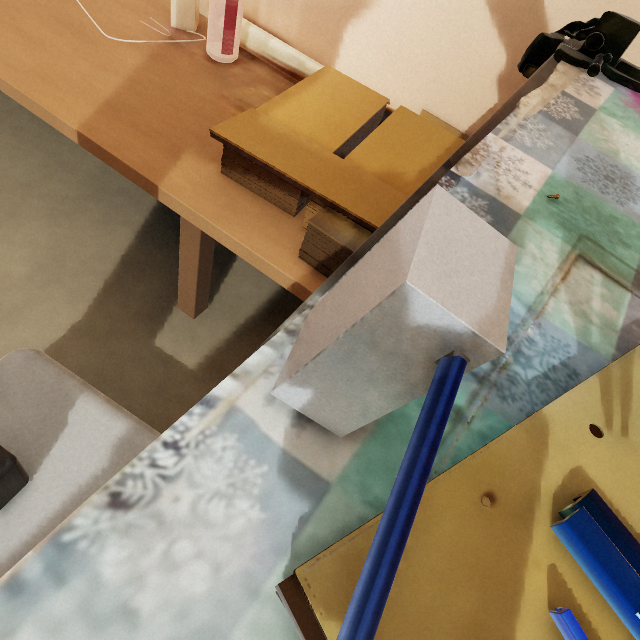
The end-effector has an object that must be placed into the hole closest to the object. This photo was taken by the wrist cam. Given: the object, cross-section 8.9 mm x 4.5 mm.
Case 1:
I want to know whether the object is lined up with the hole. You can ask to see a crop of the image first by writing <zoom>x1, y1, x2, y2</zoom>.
<zoom>380, 320, 540, 480</zoom>
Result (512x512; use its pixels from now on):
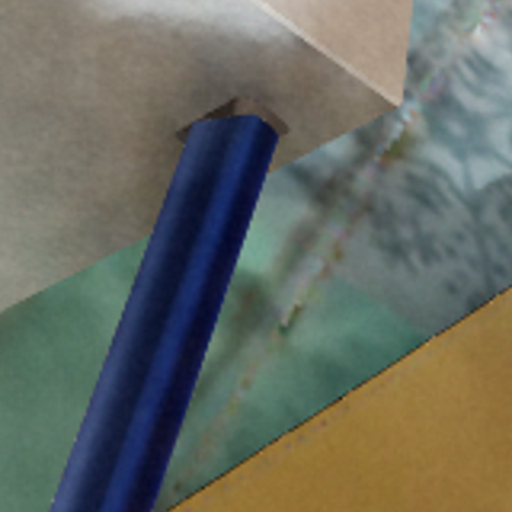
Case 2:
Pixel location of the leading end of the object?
(236, 128)
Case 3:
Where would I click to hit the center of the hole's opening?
(232, 132)
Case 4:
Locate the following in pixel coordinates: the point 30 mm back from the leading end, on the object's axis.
(143, 392)
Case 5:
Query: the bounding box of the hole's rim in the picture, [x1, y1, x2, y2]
[170, 92, 296, 169]
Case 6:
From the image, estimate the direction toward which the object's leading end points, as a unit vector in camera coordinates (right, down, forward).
[0.42, -0.79, 0.44]
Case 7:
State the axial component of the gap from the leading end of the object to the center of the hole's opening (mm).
3 mm
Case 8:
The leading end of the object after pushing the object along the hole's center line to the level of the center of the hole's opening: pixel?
(241, 106)
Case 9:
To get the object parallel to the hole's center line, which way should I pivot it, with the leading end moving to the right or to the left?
left
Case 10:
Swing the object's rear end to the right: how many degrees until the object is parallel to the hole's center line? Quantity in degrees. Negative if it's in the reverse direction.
7.0
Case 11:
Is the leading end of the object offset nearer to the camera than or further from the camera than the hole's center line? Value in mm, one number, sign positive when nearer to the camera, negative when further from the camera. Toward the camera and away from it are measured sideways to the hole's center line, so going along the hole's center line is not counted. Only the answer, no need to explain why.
4
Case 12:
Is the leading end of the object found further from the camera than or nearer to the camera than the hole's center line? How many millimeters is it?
nearer, 4 mm
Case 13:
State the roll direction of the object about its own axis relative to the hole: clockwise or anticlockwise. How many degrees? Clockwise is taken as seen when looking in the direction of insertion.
clockwise, 11.0°
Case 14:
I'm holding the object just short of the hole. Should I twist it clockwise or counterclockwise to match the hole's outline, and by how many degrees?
Counterclockwise, 11.0 degrees.
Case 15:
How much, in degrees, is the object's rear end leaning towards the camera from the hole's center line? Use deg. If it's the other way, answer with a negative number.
-10.9
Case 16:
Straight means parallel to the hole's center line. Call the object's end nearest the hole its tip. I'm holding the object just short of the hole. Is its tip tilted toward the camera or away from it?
Toward the camera.
